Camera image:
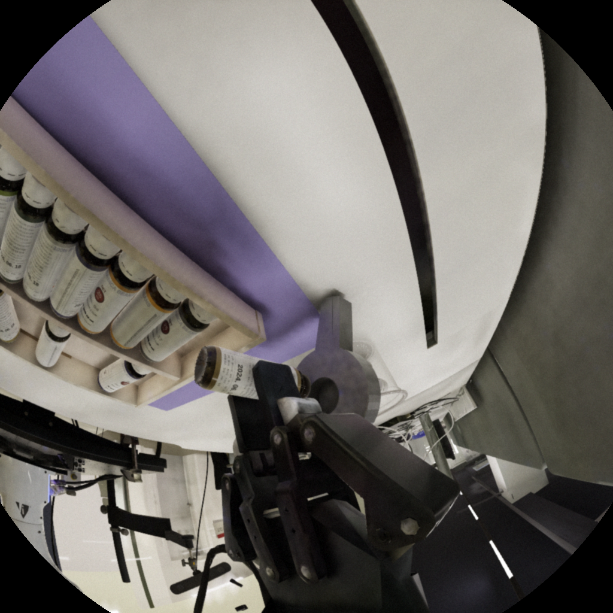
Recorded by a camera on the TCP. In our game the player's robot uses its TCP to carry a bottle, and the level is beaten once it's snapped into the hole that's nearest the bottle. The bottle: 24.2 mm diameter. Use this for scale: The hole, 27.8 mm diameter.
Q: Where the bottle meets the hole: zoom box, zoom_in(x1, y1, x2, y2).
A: zoom_in(180, 270, 390, 480)
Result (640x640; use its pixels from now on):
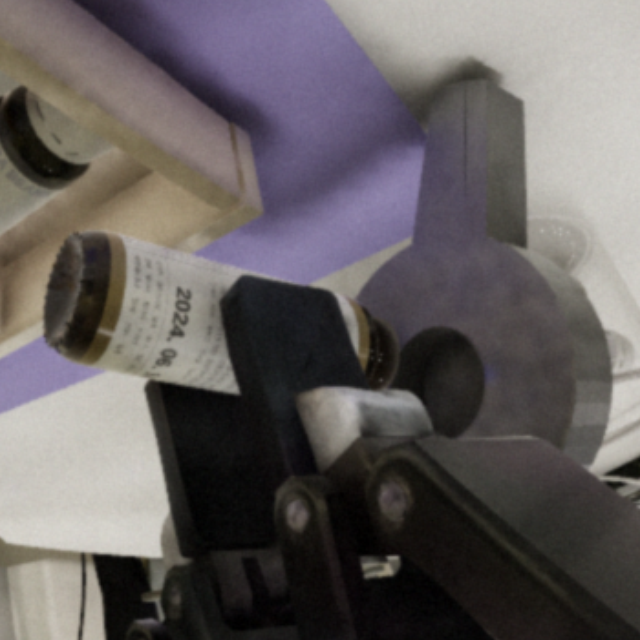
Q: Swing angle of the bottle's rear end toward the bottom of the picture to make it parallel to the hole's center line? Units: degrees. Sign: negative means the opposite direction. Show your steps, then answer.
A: Leading end at (371, 357)
50 mm back along its center line: (164, 315)
If it were straight, that would be at (174, 326)
The difference has a component of 9.5 px toward the top of the picture
At about 5.49 px/mm, that's 9.5 / 5.49 = 1.7 mm
Its rear end leans asin(1.7 / 50) = 2° that way, so its leading end points toward the bottom of the picture
Answer: +2
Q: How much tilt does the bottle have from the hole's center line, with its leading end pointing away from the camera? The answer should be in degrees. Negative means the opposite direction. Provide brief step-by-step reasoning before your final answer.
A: Leading end at (371, 357)
50 mm back along its center line: (164, 315)
If it were straight, that would be at (174, 326)
The difference has a component of 13.0 px further from the camera
At about 2.82 px/mm, that's 13.0 / 2.82 = 4.6 mm
Its rear end leans asin(4.6 / 50) = 5° that way, so its leading end points nearer to the camera
Answer: -5
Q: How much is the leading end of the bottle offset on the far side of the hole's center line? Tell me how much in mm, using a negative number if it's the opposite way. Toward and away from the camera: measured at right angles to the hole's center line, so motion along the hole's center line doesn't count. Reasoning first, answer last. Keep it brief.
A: Leading end at (371, 357), hole at (435, 385)
Gap along the axis ≈ 17.6 mm
Pushed straight in, it lands at (423, 364)
Its miss has a component of 14.4 px further from the camera
Scale that way ≈ 3.3 px/mm
Offset = 14.4 / 3.3 = 4.4 mm
Answer: +4.4
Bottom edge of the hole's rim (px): (428, 443)
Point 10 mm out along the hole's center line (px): (406, 382)
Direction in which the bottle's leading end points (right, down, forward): [0.74, 0.33, 0.58]
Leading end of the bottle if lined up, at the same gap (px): (383, 380)
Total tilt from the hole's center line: 6°
